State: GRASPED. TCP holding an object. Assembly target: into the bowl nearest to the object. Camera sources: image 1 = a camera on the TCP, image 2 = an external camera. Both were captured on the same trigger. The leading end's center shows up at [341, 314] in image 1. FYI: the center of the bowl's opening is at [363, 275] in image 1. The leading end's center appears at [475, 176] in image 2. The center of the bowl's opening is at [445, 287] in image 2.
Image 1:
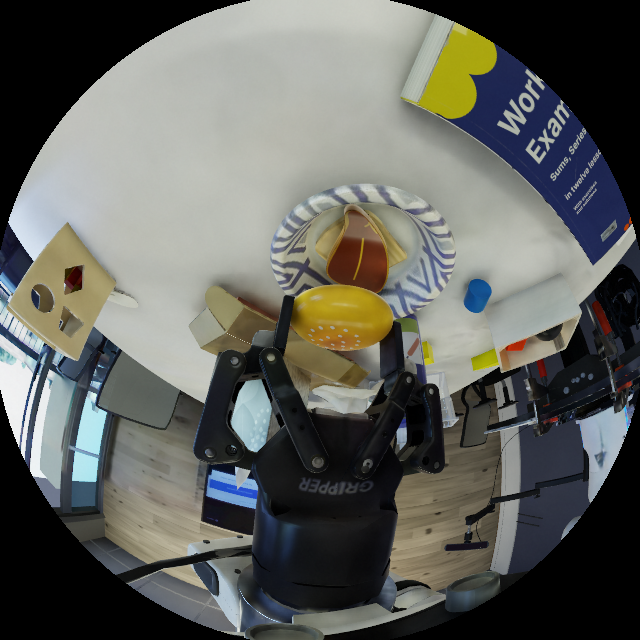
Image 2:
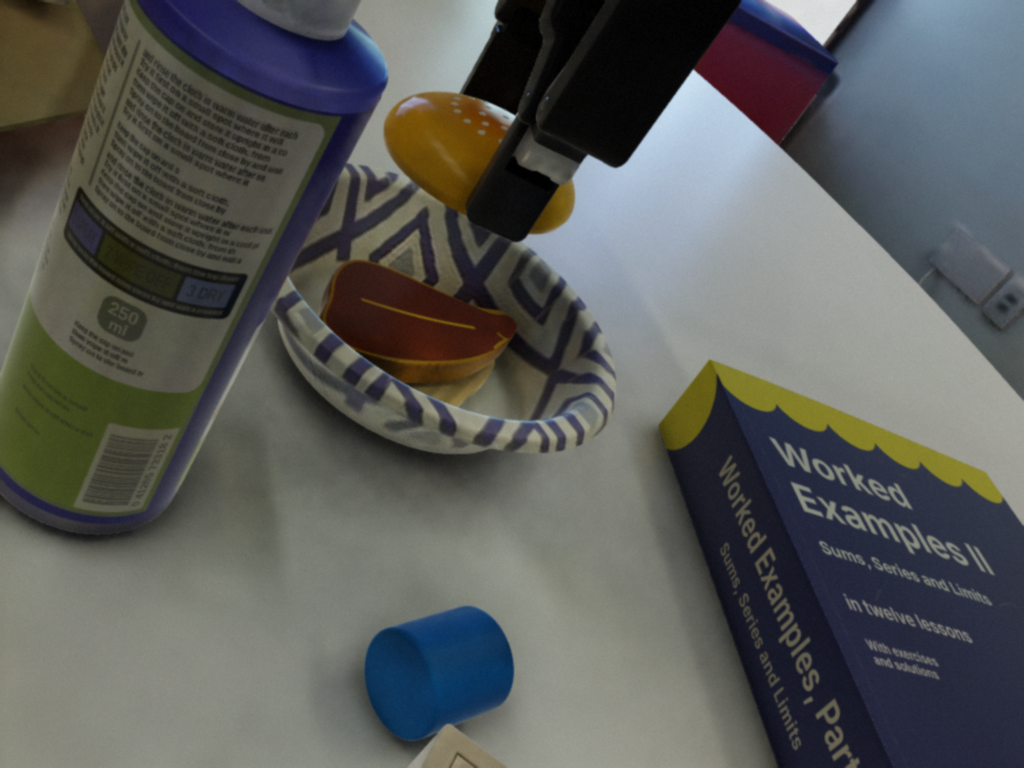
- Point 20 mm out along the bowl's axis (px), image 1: [365, 294]
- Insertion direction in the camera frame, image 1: [0.08, -0.84, 0.53]
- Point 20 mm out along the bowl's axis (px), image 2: [471, 244]
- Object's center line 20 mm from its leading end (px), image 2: [499, 127]
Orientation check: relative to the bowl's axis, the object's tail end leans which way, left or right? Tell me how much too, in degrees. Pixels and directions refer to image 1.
Left, 1.9°
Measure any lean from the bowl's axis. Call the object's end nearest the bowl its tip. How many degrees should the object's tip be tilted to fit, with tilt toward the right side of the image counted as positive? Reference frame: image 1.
-1.9°
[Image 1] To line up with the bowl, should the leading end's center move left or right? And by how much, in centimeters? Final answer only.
Right, 1.72 cm
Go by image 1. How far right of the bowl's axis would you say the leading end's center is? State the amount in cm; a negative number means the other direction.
-1.72
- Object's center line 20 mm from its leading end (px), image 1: [339, 340]
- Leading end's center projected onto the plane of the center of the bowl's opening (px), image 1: [342, 275]
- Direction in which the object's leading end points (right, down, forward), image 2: [-0.44, 0.72, 0.54]
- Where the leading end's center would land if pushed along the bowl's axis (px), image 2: [427, 256]
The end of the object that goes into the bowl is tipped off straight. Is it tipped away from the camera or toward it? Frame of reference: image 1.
toward
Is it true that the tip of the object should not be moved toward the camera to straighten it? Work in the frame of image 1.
Yes
